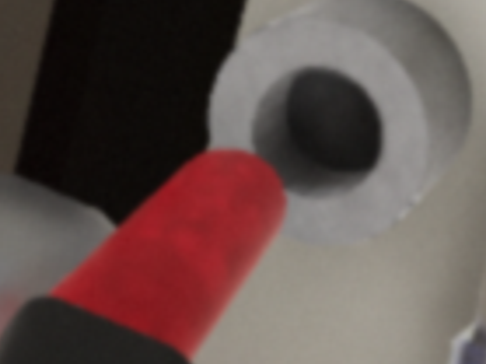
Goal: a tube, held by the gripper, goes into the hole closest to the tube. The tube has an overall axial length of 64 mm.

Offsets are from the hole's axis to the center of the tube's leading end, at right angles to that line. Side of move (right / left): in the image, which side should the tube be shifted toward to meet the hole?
Left
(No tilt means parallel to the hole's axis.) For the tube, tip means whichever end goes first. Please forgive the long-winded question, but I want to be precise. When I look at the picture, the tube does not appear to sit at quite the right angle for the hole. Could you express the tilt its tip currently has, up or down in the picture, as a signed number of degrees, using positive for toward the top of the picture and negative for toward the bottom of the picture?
+4°
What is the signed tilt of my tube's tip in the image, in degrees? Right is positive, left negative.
-5°
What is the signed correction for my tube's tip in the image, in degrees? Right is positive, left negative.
5°
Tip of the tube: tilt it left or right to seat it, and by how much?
Right by 5°
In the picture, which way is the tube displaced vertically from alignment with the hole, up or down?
Up
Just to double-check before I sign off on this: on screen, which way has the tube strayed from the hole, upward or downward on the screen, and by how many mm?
Upward, 1 mm
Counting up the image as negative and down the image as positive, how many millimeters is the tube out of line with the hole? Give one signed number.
-1 mm
